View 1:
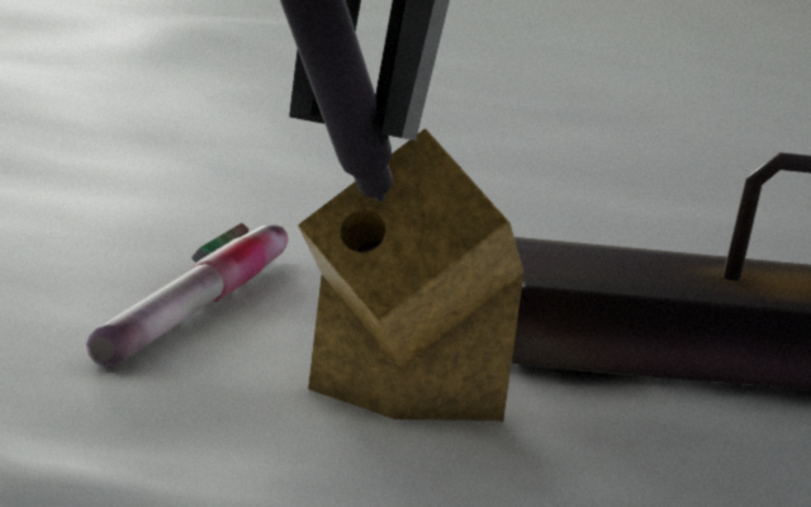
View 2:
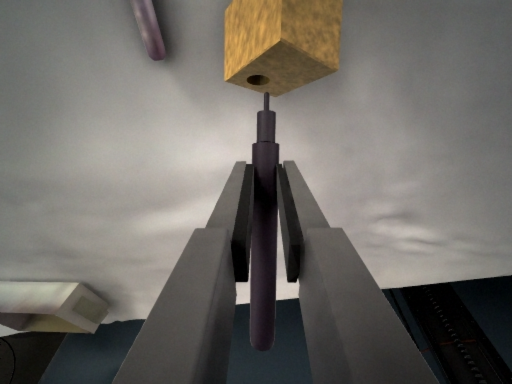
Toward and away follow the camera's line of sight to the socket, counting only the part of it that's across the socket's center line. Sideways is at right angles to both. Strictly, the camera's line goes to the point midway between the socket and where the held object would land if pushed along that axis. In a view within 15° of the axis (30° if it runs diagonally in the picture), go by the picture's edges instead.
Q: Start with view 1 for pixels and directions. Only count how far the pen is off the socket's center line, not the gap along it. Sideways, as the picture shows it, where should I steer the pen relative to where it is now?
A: Further left

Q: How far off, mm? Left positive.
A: -6.1 mm

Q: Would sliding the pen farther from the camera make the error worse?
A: Yes

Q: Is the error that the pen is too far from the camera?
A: Yes

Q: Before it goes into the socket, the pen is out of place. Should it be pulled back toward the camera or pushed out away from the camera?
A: Pulled back
